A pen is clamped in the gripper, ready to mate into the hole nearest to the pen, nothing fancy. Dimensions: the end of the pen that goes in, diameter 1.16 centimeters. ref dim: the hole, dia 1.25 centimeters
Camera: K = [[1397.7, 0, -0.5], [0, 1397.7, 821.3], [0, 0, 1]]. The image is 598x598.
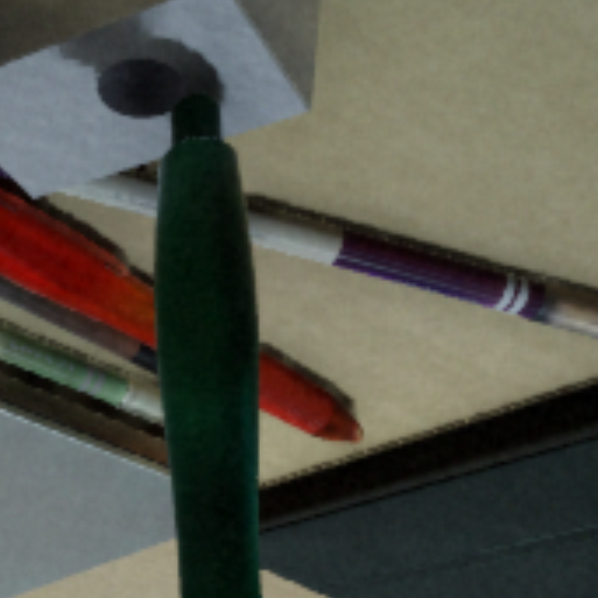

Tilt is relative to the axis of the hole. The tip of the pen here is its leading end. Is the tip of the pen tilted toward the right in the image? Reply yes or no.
no
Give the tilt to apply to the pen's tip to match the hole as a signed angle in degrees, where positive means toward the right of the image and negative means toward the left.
+7°
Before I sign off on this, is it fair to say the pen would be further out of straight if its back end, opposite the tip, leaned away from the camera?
No
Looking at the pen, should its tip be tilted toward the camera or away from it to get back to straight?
toward
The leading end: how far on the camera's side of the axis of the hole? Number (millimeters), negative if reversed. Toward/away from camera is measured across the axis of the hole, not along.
-1.3
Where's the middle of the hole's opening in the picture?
(140, 89)
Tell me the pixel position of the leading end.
(195, 106)
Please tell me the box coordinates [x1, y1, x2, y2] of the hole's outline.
[96, 58, 185, 118]
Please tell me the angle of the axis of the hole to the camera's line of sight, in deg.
53
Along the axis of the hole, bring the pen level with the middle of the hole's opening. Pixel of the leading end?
(196, 98)
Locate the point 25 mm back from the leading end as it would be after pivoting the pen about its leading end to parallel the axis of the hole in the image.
(180, 270)
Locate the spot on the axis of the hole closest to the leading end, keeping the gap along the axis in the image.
(140, 97)
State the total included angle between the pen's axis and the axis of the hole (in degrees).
8
